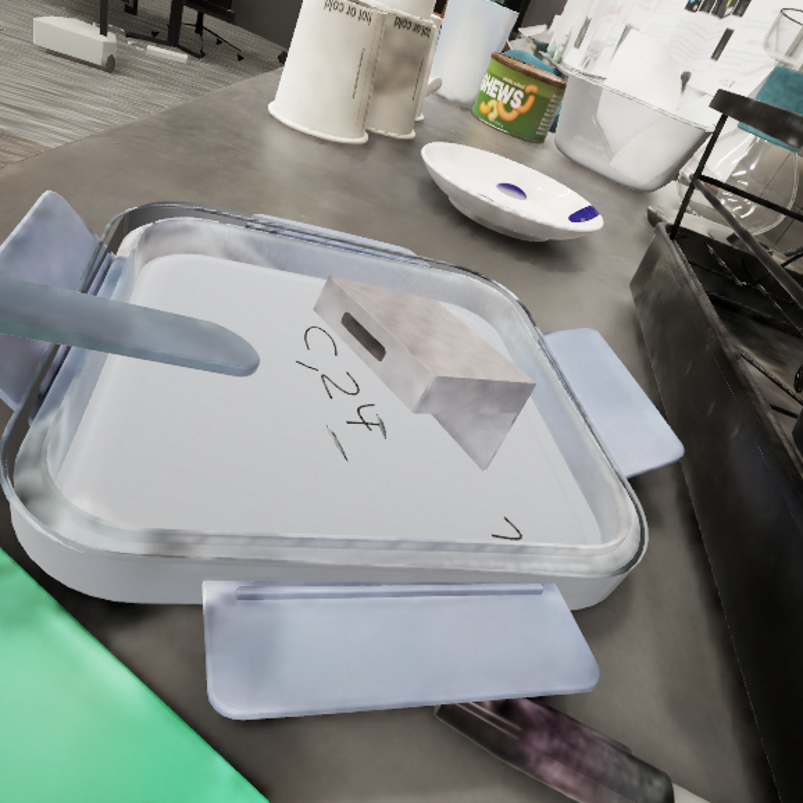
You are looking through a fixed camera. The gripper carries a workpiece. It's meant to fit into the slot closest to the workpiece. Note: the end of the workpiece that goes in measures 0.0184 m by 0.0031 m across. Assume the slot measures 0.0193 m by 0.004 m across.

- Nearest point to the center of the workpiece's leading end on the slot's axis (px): [256, 321]
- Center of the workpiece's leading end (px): [254, 354]
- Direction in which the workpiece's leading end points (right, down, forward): [0.65, 0.13, 0.75]
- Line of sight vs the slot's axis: 46°
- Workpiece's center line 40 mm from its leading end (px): [43, 317]
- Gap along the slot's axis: 31.6 mm
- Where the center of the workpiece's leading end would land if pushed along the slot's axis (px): [360, 363]
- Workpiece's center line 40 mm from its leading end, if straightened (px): [41, 335]
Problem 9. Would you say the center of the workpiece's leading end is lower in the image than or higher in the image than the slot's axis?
Lower
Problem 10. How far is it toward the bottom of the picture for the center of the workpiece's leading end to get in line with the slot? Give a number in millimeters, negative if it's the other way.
-7.1
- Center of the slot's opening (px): [362, 335]
